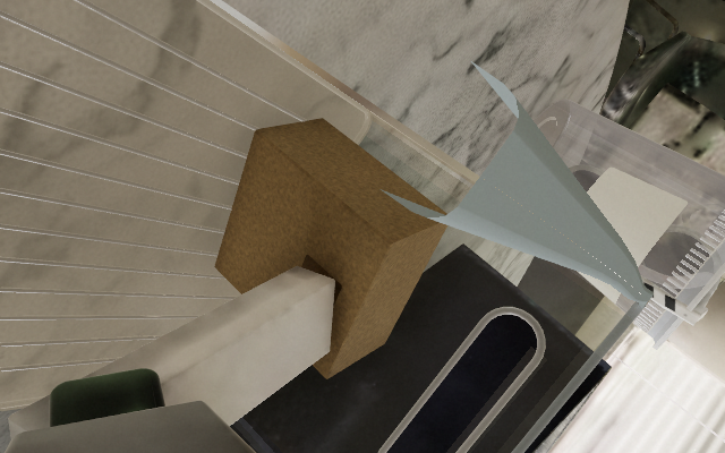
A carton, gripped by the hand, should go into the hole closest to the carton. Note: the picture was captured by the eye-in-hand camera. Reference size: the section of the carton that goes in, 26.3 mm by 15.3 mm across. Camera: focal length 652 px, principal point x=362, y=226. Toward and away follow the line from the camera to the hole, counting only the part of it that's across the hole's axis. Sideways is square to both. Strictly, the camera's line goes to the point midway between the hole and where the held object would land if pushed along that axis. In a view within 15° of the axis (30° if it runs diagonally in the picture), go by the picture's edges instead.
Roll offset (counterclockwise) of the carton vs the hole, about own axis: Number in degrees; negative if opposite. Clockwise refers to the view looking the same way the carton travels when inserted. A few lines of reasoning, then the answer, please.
Across its leading end, its midline runs from x=311, y=343 to x=316, y=271
Matched to the hole, that would run from x=300, y=337 to x=327, y=277
So it's rolled about 20° counterclockwise
Answer: 20
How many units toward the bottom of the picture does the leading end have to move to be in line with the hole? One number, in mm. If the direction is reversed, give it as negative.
-2.7
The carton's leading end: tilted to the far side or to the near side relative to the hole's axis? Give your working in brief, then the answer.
If it were straight, the carton would be seen about 49° from end-on
It's seen about 43° from end-on
Its tail end leans 49 - 43 = 6° to the near side, so its leading end points to the far side
Answer: far side
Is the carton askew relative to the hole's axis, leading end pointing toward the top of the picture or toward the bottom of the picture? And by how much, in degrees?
4° up
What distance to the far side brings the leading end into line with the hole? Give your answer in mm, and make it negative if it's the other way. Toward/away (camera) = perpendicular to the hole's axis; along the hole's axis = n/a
2.7
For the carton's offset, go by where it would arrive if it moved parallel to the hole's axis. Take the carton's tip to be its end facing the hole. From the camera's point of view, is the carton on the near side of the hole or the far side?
The near side.
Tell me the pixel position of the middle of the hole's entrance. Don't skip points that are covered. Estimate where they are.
x=311, y=300
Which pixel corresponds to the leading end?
x=313, y=308
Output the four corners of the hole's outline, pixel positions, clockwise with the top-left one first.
x=306, y=253, x=342, y=285, x=315, y=345, x=283, y=313
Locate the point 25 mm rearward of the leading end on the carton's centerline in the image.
x=263, y=340
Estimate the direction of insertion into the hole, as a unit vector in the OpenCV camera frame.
[0.62, -0.24, 0.74]
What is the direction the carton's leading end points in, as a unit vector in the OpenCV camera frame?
[0.52, -0.27, 0.81]
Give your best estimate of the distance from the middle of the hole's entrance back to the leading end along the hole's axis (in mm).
2.8
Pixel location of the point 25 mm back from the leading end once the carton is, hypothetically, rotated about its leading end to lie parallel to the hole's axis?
x=255, y=336
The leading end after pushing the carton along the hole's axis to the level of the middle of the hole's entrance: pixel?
x=319, y=305
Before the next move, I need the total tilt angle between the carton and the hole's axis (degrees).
7
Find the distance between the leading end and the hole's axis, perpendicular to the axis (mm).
3.8
